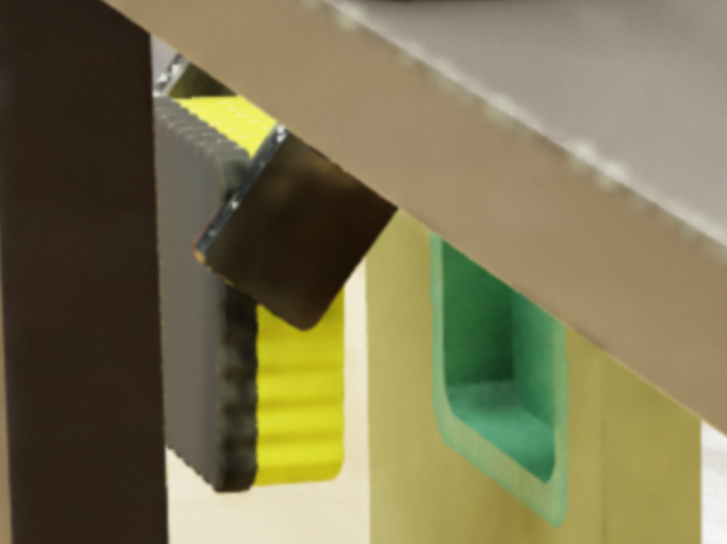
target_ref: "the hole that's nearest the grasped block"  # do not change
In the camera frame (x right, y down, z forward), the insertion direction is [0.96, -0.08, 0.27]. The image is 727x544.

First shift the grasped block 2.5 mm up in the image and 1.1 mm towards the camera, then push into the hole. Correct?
Not yet. That move goes the wrong way. Shift the grasped block 2.5 mm down in the image and 1.1 mm towards the camera. Then push it straight in.
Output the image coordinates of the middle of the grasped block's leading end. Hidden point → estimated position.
(297, 284)
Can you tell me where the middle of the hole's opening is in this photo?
(495, 283)
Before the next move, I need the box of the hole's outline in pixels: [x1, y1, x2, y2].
[439, 83, 555, 491]
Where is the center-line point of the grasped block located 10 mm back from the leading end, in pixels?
(233, 288)
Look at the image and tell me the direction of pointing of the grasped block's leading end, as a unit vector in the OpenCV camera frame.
[0.96, -0.05, 0.28]
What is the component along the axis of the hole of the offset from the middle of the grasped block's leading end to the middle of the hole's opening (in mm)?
31.1
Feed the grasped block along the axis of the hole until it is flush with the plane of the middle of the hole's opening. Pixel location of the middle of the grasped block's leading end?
(492, 266)
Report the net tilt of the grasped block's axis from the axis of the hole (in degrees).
1
